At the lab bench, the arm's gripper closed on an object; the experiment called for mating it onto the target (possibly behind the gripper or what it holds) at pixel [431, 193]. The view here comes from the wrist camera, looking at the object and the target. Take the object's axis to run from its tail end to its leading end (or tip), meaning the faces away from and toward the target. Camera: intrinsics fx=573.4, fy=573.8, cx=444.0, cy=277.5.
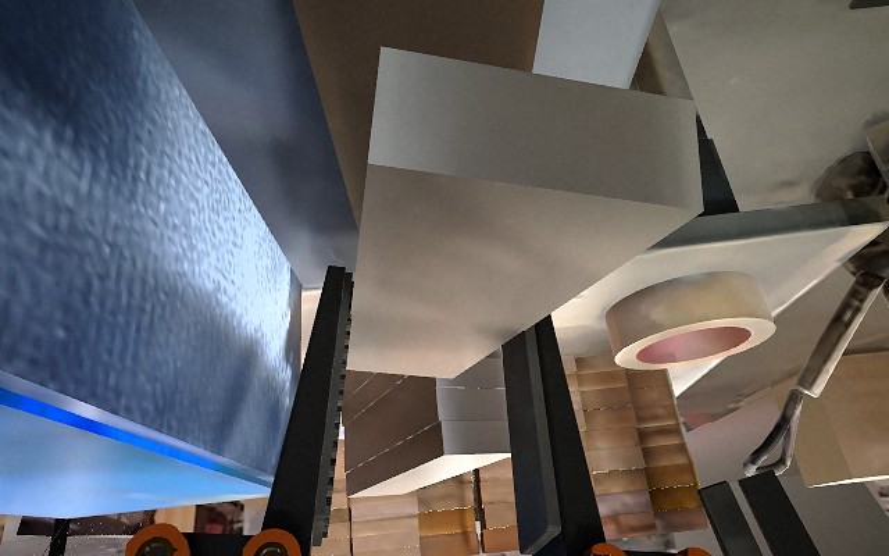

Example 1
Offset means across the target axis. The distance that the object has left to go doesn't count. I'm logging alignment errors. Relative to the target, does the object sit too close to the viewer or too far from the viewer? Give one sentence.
It sits too far from the viewer.

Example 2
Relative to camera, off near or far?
Far

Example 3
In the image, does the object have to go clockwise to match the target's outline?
No.

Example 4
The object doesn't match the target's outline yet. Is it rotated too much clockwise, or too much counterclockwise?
It's rotated too much clockwise.

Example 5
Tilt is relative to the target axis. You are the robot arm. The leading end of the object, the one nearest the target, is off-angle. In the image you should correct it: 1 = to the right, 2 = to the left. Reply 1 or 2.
2

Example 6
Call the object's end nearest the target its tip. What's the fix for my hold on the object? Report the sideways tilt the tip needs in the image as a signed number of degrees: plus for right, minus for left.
-9.4°

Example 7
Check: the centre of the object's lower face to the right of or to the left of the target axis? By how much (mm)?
0.7 mm left

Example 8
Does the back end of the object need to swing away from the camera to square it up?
No
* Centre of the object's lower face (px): (437, 270)
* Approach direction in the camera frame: [-0.10, -0.90, 0.43]
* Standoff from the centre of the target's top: 17.6 mm
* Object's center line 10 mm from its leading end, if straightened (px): (440, 302)
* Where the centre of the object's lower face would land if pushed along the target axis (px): (431, 216)
